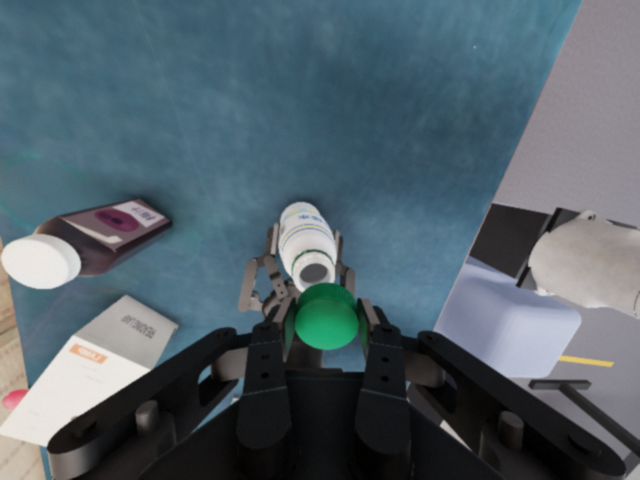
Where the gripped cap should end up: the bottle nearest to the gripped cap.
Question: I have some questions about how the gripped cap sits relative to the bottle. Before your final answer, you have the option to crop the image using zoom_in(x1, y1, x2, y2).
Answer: zoom_in(250, 200, 380, 330)
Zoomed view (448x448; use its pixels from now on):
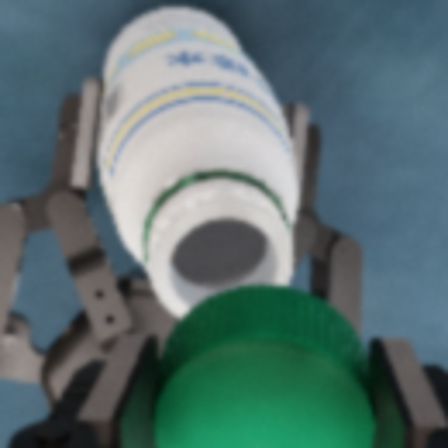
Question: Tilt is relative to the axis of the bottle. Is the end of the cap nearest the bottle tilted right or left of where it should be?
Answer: right
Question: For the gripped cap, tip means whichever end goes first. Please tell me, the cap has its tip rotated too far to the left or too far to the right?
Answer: Too far to the right.
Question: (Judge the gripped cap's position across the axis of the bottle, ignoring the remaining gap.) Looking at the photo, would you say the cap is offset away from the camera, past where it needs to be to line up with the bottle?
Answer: Yes
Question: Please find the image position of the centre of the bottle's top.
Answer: [223, 268]
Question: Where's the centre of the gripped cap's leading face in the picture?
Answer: [263, 373]
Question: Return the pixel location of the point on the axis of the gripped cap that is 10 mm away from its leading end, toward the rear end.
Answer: [263, 407]
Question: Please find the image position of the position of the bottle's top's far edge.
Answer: [239, 328]
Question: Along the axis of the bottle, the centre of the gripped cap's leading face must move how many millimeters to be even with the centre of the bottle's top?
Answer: 33.7 mm
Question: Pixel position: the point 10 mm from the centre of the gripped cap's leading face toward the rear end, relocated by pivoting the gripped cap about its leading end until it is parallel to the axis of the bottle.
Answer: [272, 405]
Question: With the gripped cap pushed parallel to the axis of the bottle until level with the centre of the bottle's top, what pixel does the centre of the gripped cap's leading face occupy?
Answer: [240, 289]
